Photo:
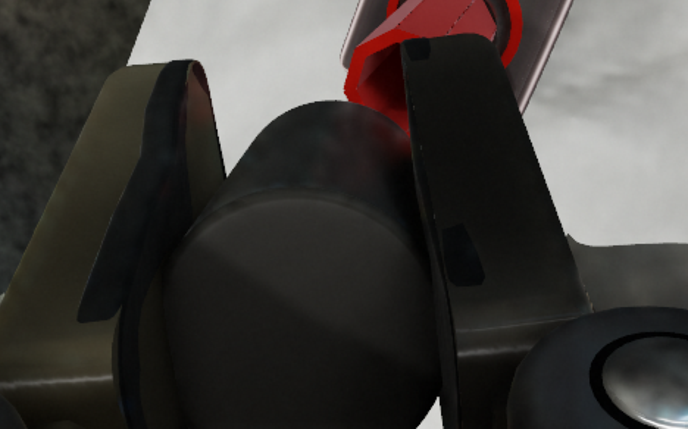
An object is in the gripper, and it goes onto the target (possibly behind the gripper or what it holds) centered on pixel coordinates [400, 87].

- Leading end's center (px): (333, 195)
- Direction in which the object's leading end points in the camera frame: [0.02, -0.12, 0.99]
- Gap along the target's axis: 0.0228 m
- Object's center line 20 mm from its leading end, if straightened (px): (258, 299)
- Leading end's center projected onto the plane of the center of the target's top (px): (389, 118)
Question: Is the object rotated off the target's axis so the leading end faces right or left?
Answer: Left
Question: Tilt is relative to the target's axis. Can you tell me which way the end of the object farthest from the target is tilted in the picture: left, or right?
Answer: Right
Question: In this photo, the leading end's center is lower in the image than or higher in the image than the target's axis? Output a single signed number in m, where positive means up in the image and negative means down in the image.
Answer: -0.0034
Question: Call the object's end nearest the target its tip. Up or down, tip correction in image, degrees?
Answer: Up 9°
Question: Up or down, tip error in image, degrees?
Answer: Down 9°
